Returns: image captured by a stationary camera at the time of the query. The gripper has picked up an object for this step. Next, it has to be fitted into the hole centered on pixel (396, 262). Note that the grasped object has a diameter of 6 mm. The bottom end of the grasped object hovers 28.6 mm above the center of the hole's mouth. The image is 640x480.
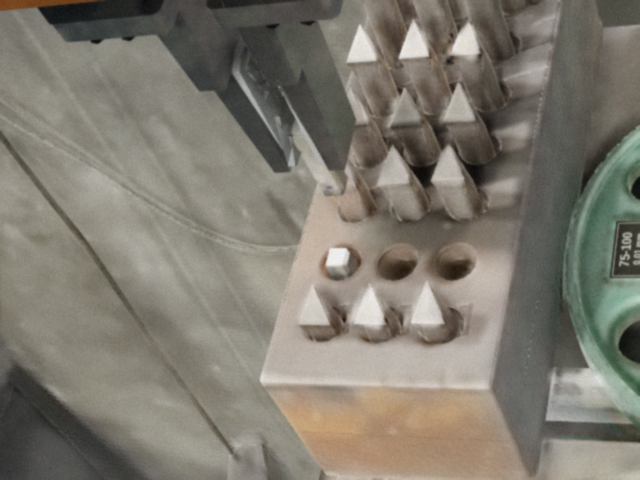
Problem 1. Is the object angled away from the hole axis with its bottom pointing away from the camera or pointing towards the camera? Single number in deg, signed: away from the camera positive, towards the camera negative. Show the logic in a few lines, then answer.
Bottom at (337, 186)
10 mm back along its center line: (325, 164)
If it were straight, that would be at (325, 162)
The difference has a component of 1.9 px towards the camera
At about 2.67 px/mm, that's 1.9 / 2.67 = 0.7 mm
Its rear end leans asin(0.7 / 10) = 4° that way, so its bottom points away from the camera
So: +4

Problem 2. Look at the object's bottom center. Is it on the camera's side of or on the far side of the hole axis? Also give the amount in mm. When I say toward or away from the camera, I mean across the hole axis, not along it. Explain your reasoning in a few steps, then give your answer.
Bottom at (337, 186), hole at (396, 262)
Gap along the axis ≈ 28.6 mm
Pushed straight in, it lands at (368, 249)
Its miss has a component of 23.7 px away from the camera
Scale that way ≈ 2.69 px/mm
Offset = 23.7 / 2.69 = 8.8 mm
So: 8.8 mm to the far side

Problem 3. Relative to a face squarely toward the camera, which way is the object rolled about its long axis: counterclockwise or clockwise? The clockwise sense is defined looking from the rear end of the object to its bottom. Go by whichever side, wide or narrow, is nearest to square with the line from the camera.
Clockwise

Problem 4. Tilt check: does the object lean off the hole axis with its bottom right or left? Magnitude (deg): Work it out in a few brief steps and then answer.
Bottom at (337, 186)
10 mm back along its center line: (325, 164)
If it were straight, that would be at (325, 162)
The difference has a component of 1.3 px left
At about 3.82 px/mm, that's 1.3 / 3.82 = 0.3 mm
Its rear end leans asin(0.3 / 10) = 2° that way, so its bottom points right
So: 2 degrees right

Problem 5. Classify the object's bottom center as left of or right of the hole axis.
Left

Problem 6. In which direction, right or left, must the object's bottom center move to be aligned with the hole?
Right
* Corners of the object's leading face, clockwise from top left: (329, 177), (349, 176), (346, 195), (325, 196)
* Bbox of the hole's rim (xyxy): [376, 244, 417, 279]
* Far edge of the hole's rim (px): (389, 247)
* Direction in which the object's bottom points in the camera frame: [0.33, 0.53, 0.78]
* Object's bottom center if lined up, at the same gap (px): (366, 198)
